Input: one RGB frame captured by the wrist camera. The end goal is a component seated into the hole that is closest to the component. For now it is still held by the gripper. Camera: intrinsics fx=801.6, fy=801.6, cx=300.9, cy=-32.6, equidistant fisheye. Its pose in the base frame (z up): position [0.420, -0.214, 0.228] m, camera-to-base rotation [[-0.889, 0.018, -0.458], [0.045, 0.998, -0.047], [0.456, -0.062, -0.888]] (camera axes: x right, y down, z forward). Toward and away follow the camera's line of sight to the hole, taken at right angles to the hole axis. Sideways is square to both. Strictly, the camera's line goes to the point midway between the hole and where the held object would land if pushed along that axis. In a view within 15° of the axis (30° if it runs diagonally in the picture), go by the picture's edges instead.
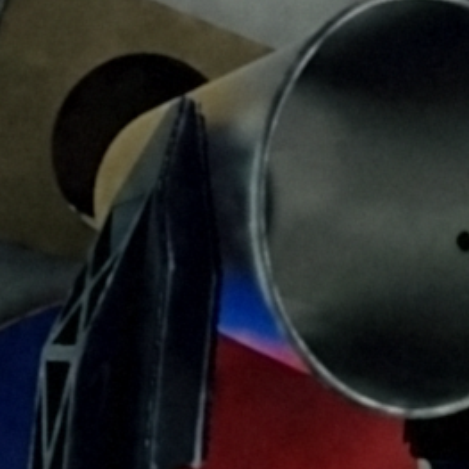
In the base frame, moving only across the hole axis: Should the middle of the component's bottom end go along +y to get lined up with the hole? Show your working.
Move toward the bottom of the picture ≈ -6.6 mm, along [0.58, 0.82, 0.00]
Move to the far side ≈ -2.4 mm, along [-0.82, 0.58, 0.00]
y: -6.6 × 0.82 + -2.4 × 0.58 = -6.8 mm
=> no
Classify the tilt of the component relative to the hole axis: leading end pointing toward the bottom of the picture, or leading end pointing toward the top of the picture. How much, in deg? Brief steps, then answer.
Leading end at [187, 203]
50 mm back along its center line: [314, 204]
If it were straight, that would be at [286, 263]
The difference has a component of 65.1 px toward the top of the picture
At about 5.88 px/mm, that's 65.1 / 5.88 = 11.1 mm
Its rear end leans asin(11.1 / 50) = 13° that way, so its leading end points toward the bottom of the picture
=> down, 13°
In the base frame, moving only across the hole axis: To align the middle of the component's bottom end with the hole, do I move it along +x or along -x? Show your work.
Move toward the bottom of the picture ≈ -6.6 mm, along [0.58, 0.82, 0.00]
Move to the far side ≈ -2.4 mm, along [-0.82, 0.58, 0.00]
x: -6.6 × 0.58 + -2.4 × -0.82 = -1.9 mm
=> -x
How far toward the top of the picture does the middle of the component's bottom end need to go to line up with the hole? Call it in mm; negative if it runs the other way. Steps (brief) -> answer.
Leading end at [187, 203], hole at [145, 147]
Gap along the axis ≈ 38.5 mm
Pushed straight in, it lands at [140, 173]
Its miss has a component of 24.5 px toward the bottom of the picture
Scale that way ≈ 3.7 px/mm
Offset = 24.5 / 3.7 = 6.6 mm
=> +6.6
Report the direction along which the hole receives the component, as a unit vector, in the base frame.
[0.00, 0.00, -1.00]
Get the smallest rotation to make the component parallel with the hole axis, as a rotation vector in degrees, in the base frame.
[-10, 7, 0]
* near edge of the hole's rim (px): [64, 98]
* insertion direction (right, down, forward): [-0.46, 0.06, 0.89]
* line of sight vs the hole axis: 18°
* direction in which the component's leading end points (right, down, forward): [-0.55, 0.24, 0.80]
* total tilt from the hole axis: 13°
